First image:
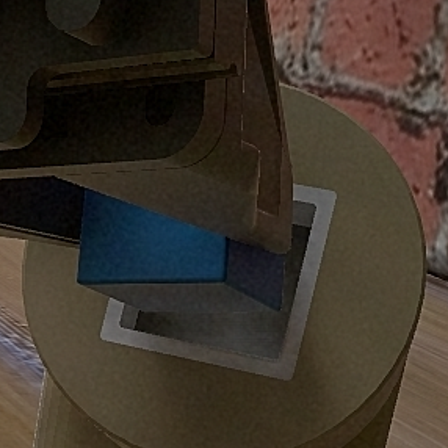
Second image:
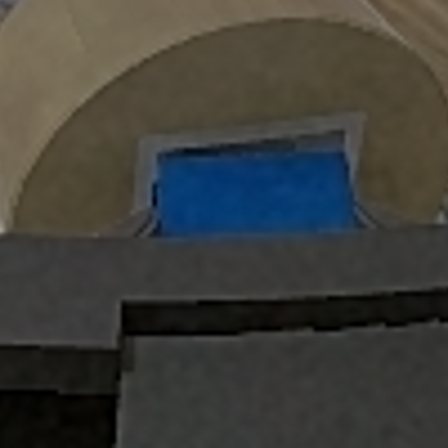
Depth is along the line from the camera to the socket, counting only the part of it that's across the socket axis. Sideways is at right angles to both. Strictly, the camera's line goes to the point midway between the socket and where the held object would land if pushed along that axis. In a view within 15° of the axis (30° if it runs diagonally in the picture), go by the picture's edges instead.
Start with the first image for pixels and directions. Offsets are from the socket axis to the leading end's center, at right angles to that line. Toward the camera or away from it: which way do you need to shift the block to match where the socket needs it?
Toward
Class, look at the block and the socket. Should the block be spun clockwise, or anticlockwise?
clockwise
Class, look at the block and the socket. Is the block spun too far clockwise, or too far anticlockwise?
anticlockwise
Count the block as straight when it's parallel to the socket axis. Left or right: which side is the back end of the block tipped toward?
Left
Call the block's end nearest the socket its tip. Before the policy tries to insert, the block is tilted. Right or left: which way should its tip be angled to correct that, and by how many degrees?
Left, 18 degrees
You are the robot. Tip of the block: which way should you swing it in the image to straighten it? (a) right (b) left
b
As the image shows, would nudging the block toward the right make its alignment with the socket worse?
Yes
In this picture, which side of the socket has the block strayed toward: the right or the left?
It has strayed toward the right.
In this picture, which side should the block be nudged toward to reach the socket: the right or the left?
It should be nudged toward the left.
